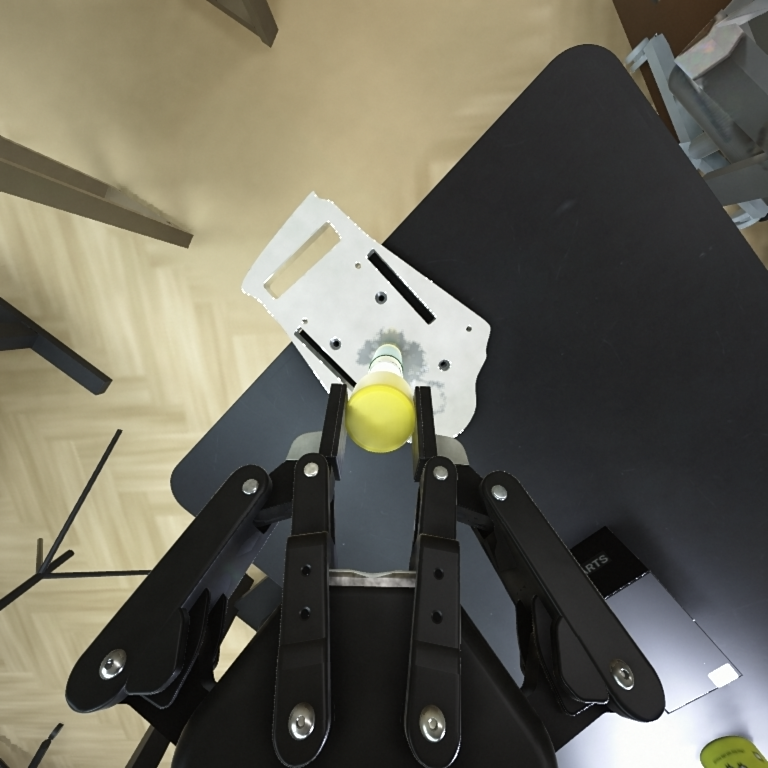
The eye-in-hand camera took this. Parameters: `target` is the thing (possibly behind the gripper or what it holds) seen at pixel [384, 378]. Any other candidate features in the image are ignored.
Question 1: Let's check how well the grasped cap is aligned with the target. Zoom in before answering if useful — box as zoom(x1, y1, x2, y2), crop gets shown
zoom(300, 330, 440, 470)
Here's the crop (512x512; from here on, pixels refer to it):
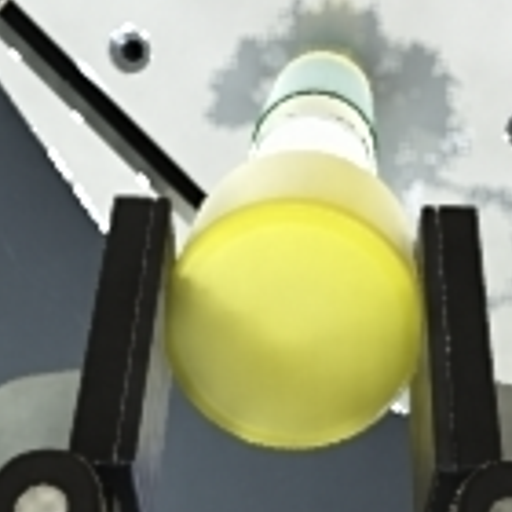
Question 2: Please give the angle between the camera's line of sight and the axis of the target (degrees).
12.3
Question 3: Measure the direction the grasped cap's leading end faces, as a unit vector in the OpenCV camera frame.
[0.03, -0.24, 0.97]
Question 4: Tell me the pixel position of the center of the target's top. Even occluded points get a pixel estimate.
[310, 176]
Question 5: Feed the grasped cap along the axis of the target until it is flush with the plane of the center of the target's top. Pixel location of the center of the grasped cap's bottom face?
[315, 153]
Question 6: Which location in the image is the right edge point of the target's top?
[370, 177]
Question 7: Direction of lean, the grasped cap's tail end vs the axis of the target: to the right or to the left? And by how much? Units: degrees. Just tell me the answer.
0.0 degrees
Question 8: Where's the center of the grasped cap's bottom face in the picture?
[301, 257]
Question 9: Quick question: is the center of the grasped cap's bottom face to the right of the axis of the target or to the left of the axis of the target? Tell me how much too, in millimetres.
0.9 mm right
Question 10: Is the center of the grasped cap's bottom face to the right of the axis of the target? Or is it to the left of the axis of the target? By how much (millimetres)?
0.9 mm right
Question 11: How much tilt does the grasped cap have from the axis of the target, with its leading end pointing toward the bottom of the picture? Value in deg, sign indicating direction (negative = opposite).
-0.4
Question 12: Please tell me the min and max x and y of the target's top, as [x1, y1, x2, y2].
[251, 118, 369, 233]
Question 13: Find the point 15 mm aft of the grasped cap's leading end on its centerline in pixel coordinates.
[297, 291]
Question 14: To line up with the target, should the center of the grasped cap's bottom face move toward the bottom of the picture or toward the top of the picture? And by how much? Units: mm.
4.9 mm down
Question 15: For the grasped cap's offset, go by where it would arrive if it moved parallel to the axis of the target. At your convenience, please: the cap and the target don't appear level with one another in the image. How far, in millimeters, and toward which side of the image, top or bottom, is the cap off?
Toward the top, 4.9 mm
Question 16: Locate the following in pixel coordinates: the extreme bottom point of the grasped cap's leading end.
[301, 361]
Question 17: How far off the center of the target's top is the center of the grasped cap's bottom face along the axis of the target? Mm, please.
Hard to tell when looking along the axis: roughly 55 to 79 mm. A look from the side would help.
